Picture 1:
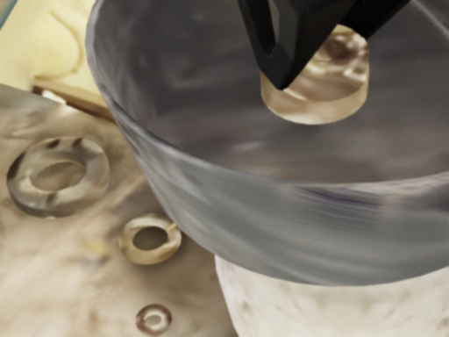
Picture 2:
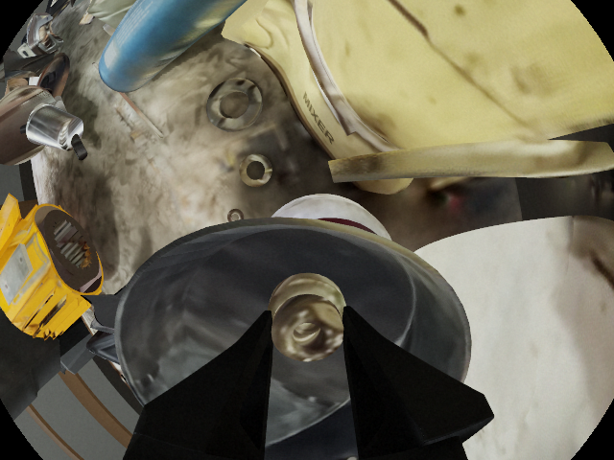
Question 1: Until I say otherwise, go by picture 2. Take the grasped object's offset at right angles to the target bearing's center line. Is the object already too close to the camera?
No
